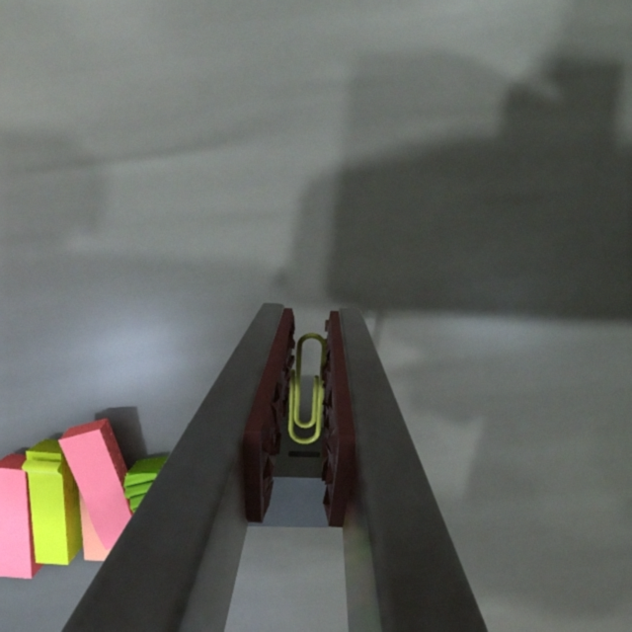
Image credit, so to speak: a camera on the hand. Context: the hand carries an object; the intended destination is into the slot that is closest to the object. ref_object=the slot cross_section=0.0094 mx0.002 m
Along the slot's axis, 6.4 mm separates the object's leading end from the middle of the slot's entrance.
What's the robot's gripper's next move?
Tilt the object's back end 4° to the near side, pivoting on its leading end. Turn it 3° counterclockwise, as seen from its back end. Move the object 2 mm to the far side. Then guide it straight in.

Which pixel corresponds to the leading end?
[303, 443]

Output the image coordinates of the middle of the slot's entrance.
[304, 454]

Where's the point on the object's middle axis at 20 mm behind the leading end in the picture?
[307, 380]

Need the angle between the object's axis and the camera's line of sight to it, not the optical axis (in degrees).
46

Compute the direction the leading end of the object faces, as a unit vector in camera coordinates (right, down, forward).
[-0.06, 0.94, 0.34]

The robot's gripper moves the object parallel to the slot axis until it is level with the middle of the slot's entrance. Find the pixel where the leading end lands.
[302, 459]
